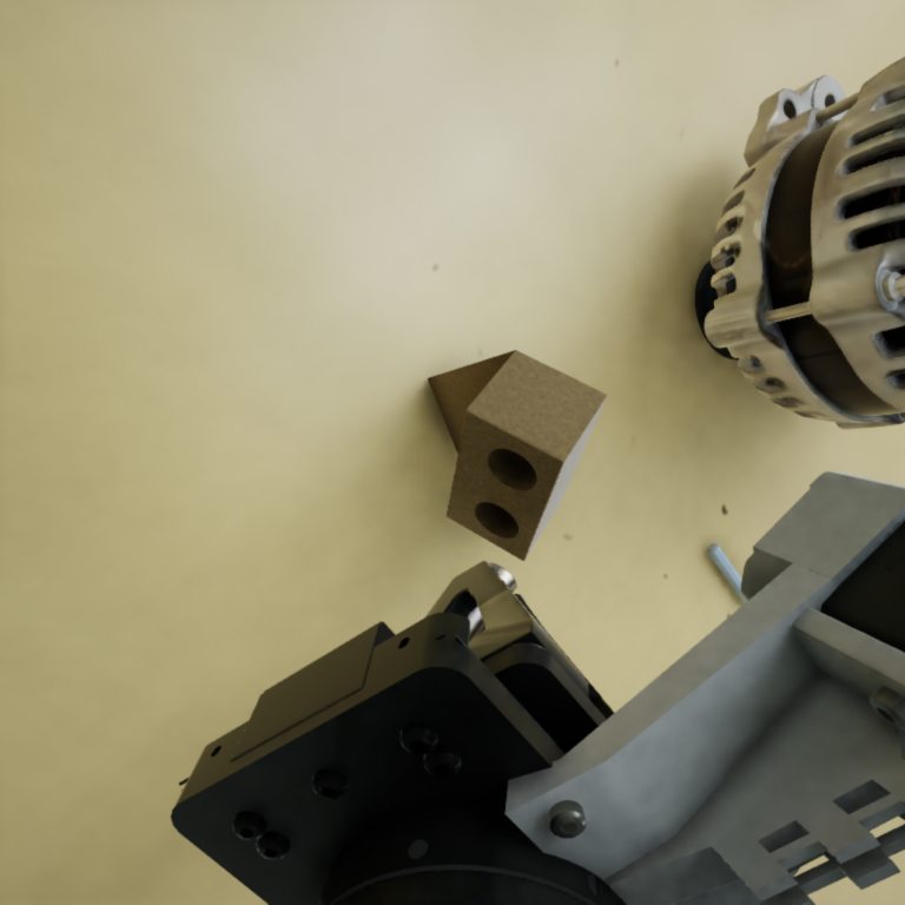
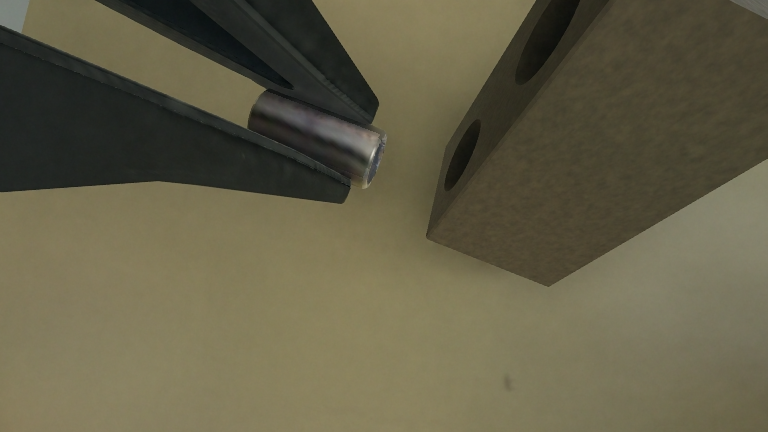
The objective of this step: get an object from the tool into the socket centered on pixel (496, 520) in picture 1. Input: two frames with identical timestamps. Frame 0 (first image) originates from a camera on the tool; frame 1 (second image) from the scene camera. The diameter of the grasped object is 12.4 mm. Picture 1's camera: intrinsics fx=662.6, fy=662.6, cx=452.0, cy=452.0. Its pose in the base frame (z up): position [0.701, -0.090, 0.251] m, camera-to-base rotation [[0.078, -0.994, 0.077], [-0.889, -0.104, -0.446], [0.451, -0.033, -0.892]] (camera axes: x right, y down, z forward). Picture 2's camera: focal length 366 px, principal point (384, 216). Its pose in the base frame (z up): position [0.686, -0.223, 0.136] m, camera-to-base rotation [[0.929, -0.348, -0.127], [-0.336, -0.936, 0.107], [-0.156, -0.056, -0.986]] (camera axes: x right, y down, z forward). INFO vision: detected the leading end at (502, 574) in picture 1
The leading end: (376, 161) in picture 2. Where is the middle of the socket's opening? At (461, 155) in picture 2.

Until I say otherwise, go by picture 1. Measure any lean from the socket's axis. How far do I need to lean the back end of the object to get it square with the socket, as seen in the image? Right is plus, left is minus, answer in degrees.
4°
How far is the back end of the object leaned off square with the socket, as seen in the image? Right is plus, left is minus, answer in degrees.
-4°
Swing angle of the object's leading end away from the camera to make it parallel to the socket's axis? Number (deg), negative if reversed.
8
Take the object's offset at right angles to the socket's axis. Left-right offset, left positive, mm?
-11.4 mm
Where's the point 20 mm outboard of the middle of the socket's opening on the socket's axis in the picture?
(467, 563)
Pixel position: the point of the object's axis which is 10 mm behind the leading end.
(484, 598)
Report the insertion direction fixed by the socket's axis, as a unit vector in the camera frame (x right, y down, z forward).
[0.52, -0.64, 0.57]
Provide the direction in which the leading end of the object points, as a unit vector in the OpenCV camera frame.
[0.60, -0.67, 0.44]
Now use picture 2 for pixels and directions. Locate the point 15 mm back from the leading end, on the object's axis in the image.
(307, 134)
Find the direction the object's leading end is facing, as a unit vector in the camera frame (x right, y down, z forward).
[0.93, 0.37, -0.07]
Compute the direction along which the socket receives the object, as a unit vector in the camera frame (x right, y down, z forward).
[0.93, 0.37, 0.09]
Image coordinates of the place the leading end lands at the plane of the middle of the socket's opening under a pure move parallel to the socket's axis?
(454, 193)
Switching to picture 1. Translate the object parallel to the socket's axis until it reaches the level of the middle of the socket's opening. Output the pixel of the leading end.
(526, 537)
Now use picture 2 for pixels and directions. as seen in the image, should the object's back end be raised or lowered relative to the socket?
it should be raised.
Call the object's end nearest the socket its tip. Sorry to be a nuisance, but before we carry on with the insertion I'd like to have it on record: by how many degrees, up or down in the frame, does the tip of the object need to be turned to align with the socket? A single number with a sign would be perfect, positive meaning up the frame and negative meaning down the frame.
-2°
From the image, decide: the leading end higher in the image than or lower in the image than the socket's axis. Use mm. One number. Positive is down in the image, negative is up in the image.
7.7
